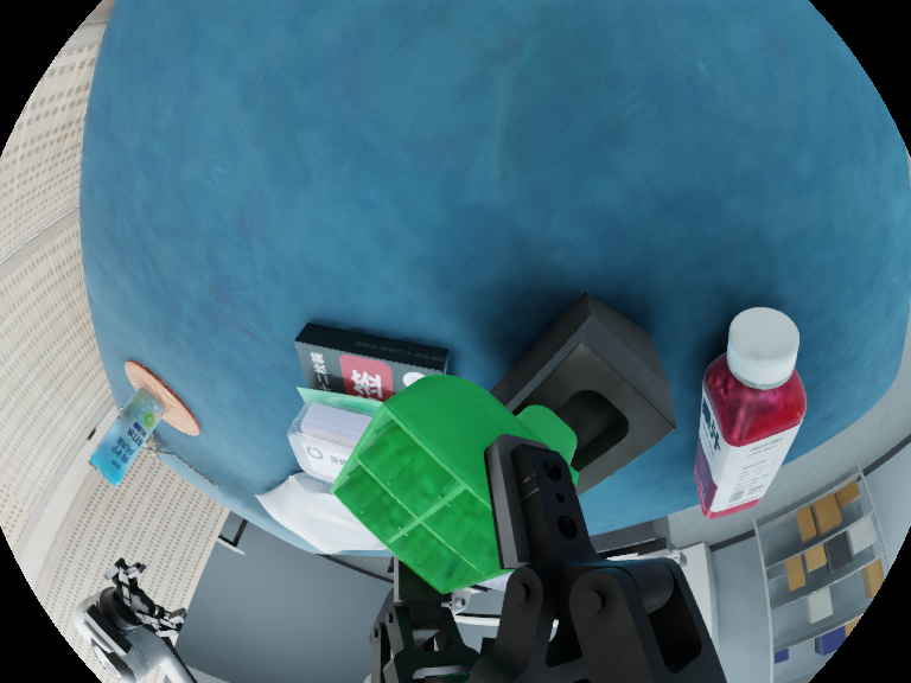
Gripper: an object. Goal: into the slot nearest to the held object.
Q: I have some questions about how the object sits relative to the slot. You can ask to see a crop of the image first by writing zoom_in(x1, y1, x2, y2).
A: zoom_in(380, 280, 670, 570)
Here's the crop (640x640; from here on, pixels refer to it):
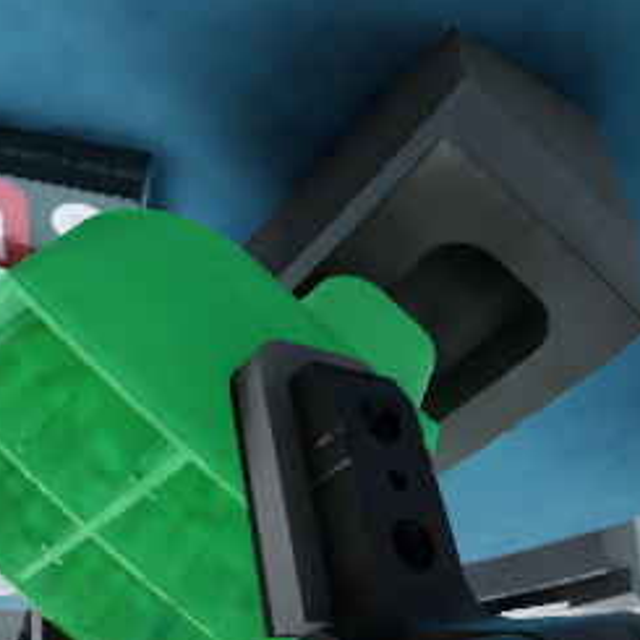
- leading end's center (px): [303, 390]
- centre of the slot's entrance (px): [405, 366]
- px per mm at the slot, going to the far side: 4.0
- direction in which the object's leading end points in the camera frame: [0.48, -0.29, 0.83]
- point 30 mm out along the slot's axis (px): [365, 471]
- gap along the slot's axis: 5 mm
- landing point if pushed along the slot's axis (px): [311, 376]

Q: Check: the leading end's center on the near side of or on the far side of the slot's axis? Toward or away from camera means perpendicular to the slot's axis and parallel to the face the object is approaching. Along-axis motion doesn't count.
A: far side

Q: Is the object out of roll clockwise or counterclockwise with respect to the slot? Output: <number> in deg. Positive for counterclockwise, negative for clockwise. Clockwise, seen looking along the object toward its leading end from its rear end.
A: 0

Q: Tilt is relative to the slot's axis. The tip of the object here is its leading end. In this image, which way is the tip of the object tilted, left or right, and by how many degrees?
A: Right, 2 degrees

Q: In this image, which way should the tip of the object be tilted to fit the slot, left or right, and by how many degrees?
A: Left, 2 degrees

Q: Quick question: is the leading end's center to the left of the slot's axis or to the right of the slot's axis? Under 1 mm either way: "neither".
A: left

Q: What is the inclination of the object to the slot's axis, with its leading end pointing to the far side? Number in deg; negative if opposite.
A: 3

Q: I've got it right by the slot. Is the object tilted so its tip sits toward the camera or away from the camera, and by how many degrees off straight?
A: Tip away from the camera, 3°
